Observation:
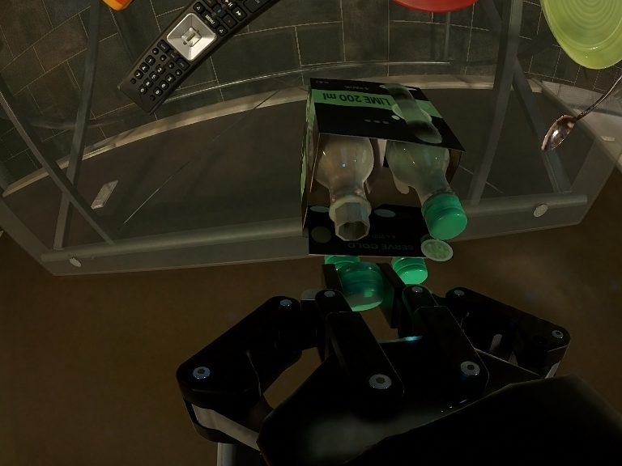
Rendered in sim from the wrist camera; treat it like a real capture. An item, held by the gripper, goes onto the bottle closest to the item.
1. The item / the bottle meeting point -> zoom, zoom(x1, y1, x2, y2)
zoom(270, 190, 400, 320)
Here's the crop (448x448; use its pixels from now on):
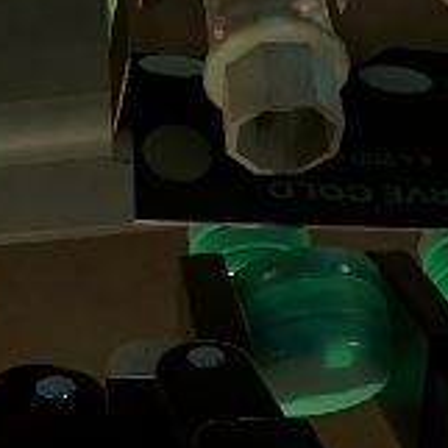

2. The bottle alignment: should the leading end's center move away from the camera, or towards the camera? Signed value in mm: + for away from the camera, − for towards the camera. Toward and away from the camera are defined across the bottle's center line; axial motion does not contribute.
-4

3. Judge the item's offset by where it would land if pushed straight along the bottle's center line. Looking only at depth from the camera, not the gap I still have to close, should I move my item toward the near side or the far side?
Toward the near side.
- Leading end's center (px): [300, 288]
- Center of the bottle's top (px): [285, 138]
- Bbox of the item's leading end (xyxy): [218, 244, 381, 326]
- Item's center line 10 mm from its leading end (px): [307, 344]
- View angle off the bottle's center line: 51 degrees
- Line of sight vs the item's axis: 60 degrees
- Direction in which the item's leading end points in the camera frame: [-0.03, -0.79, 0.62]
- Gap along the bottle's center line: 27 mm
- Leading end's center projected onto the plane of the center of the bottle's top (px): [282, 154]
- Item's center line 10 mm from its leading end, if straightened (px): [307, 344]
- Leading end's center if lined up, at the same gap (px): [304, 273]
